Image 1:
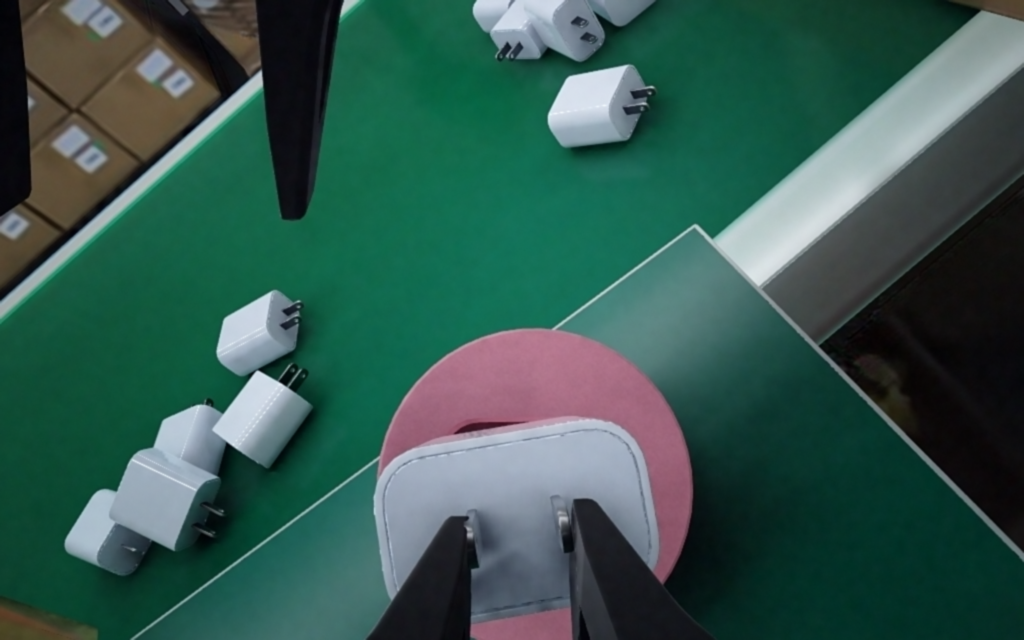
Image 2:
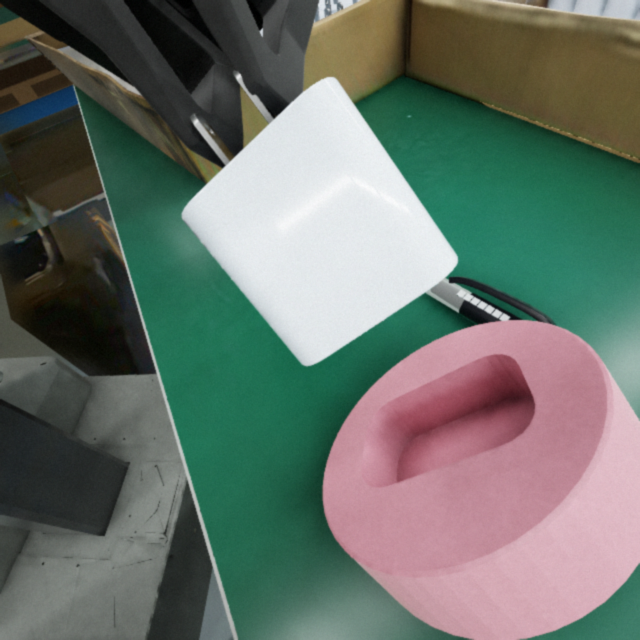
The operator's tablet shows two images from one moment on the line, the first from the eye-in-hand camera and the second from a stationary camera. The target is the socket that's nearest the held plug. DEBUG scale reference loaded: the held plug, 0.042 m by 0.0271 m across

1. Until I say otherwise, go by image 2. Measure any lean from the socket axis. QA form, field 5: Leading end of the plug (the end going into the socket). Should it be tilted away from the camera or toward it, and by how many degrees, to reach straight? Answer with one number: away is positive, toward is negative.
4°

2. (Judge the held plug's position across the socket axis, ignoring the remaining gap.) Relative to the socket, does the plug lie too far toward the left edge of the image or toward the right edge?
It lies too far toward the right edge.

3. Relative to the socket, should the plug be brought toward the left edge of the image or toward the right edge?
It should be brought toward the left edge.

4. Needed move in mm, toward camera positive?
-0.7 mm

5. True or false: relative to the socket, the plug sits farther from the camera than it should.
False
